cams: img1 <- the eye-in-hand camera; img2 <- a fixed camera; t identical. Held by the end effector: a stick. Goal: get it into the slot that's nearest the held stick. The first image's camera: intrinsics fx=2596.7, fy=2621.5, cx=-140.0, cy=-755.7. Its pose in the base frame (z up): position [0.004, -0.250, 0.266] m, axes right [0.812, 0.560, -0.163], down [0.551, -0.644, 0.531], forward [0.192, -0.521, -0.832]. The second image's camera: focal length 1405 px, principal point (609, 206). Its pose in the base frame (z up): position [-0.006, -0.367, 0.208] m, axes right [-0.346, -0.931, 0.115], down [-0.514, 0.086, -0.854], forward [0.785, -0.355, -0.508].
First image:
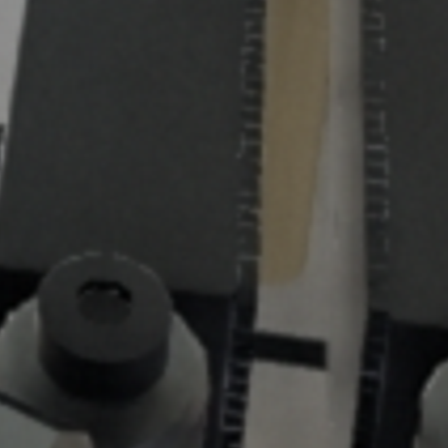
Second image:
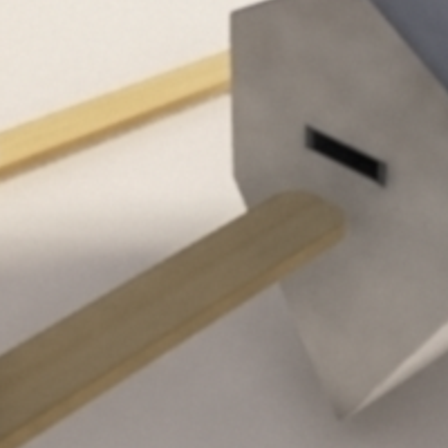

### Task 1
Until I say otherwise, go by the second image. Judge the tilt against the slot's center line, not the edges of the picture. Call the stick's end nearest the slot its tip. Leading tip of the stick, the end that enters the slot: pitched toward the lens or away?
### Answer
Toward the lens

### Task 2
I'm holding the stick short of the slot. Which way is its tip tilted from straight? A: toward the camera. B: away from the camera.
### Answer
A

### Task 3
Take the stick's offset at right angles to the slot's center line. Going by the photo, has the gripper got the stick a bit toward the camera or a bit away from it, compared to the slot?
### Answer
A bit toward the camera, 3.3 mm.

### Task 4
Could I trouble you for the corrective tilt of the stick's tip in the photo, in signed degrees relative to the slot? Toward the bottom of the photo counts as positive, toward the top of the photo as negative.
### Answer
+4°

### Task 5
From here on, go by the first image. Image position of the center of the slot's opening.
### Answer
(302, 352)

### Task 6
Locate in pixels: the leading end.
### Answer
(247, 273)

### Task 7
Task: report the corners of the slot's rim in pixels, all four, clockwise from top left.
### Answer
(243, 330), (361, 347), (361, 374), (242, 356)

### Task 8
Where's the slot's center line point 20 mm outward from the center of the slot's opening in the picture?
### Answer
(325, 186)

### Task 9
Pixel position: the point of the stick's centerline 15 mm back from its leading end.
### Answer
(262, 131)

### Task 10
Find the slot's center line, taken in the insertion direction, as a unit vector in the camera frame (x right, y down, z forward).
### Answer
[0.00, 0.84, 0.54]

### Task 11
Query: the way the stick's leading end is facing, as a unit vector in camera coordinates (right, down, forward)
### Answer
[-0.01, 0.89, 0.46]

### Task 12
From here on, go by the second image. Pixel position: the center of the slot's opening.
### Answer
(345, 155)

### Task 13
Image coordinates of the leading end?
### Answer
(325, 206)

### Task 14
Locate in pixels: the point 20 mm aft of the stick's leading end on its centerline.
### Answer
(163, 305)

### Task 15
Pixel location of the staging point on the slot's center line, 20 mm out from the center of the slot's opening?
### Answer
(191, 228)

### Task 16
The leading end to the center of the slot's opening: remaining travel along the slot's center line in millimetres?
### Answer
7.7 mm

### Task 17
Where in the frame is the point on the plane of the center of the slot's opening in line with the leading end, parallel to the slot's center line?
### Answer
(380, 178)

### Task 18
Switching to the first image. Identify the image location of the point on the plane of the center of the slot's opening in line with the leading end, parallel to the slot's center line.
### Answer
(239, 335)

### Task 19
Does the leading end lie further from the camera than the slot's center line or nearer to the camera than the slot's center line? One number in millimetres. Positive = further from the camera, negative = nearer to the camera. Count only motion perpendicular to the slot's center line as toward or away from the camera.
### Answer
0.3
